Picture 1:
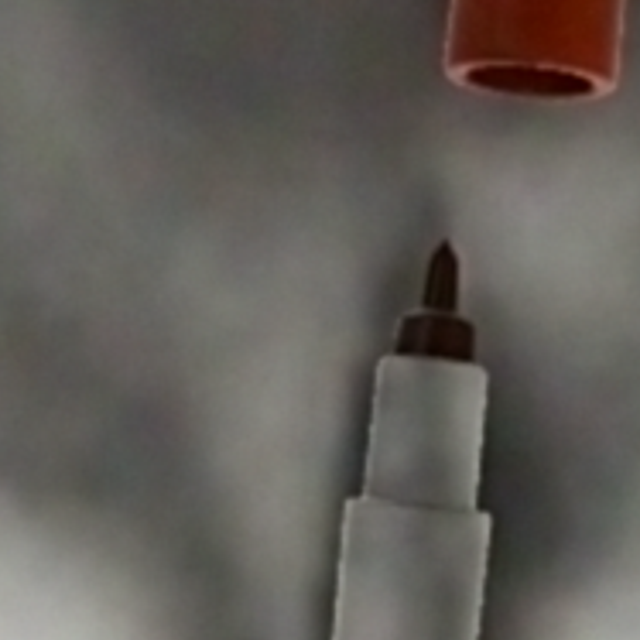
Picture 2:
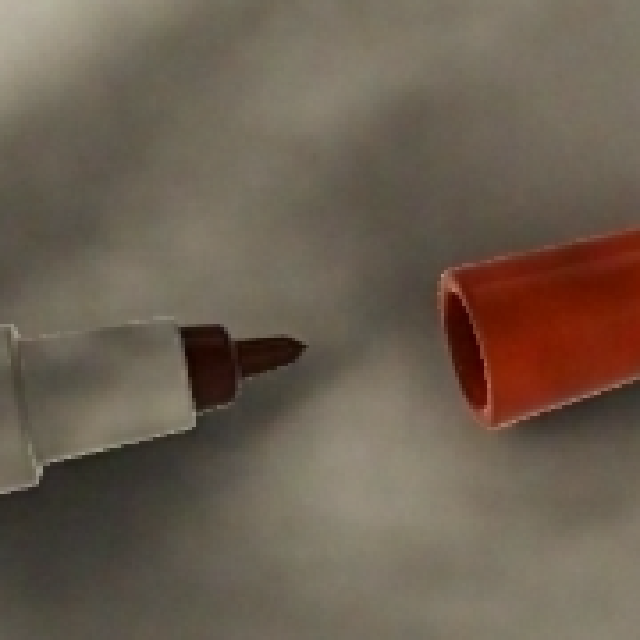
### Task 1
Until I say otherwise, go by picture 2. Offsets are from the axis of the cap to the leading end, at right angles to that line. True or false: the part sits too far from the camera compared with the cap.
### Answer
True

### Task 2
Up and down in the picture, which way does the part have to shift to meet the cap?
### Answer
Down

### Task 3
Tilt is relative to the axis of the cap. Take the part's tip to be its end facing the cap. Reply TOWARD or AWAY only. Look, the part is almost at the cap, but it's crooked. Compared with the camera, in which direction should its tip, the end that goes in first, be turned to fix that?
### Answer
TOWARD

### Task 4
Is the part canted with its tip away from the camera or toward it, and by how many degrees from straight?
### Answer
Tip away from the camera, 4°

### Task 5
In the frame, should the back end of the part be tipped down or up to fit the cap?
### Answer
down

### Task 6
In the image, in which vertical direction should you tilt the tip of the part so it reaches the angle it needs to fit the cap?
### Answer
Up

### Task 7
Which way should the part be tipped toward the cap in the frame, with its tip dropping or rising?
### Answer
rising
